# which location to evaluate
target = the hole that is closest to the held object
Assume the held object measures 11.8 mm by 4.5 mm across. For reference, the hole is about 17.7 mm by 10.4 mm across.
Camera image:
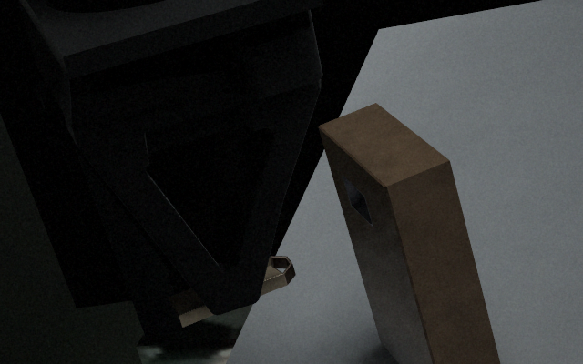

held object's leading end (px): [291, 265]
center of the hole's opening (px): [357, 200]
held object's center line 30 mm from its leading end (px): [198, 302]
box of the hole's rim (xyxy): [343, 176, 372, 225]
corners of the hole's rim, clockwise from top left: [343, 176], [364, 196], [372, 225], [351, 205]
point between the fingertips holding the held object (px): [224, 300]
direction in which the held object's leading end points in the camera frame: [0.92, -0.36, 0.18]
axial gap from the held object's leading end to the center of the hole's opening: 26.7 mm
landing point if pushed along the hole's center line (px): [371, 231]
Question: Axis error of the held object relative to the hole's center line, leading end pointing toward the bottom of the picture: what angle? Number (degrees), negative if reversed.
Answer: 0.7
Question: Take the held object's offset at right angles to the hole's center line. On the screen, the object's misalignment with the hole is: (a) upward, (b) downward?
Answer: (b) downward
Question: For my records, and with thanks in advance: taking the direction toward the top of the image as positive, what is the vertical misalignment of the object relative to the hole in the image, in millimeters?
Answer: -10.4 mm
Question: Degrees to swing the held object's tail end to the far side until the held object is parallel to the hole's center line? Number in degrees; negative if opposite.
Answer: -0.6
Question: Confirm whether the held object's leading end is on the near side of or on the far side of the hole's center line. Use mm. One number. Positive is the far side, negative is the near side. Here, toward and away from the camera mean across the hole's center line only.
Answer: -1.3
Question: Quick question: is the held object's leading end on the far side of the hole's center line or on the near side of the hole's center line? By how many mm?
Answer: near side, 1.3 mm
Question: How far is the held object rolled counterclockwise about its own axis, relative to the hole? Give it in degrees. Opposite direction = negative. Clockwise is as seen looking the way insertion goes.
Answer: -4.5
